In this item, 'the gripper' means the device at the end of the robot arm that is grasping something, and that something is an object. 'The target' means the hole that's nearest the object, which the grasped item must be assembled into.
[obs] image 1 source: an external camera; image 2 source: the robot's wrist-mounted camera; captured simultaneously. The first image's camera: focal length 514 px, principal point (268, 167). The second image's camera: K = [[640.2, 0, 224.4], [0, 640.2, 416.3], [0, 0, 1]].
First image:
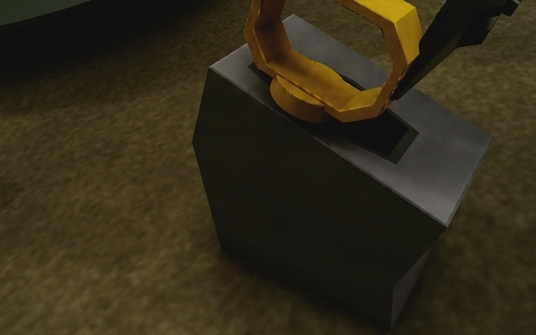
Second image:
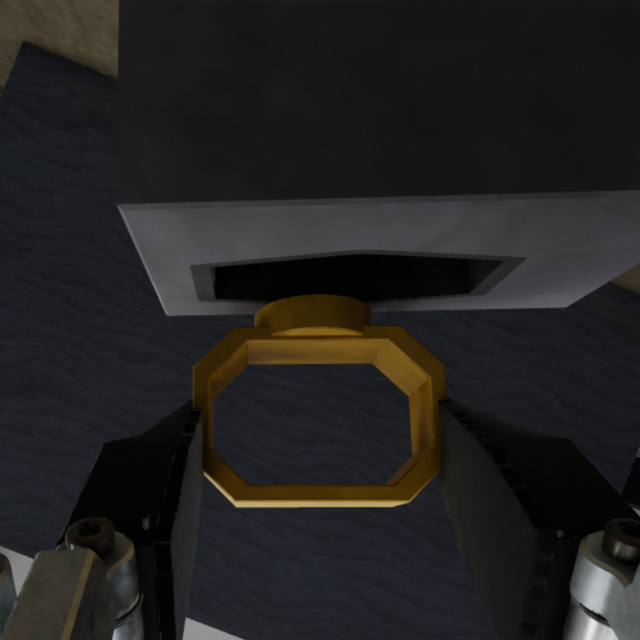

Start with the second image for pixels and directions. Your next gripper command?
Tilt the object's tail end 4° to the far side, pivoting on its leading end. Shift the object 7.2 mm right and 10.6 mm to the near side. Then slide it straight in.
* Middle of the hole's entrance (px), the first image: (333, 99)
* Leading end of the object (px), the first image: (305, 98)
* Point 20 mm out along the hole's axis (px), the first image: (356, 51)
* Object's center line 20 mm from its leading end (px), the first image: (328, 45)
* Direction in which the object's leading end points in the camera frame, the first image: [-0.29, 0.69, 0.67]
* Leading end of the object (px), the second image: (312, 315)
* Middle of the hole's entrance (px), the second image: (348, 281)
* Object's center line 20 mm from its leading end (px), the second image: (314, 409)
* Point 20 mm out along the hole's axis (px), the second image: (351, 385)
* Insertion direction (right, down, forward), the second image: [-0.01, -0.99, 0.13]
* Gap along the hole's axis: 3.2 mm
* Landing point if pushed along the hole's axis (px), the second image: (312, 300)
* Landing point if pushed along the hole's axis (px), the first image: (302, 105)
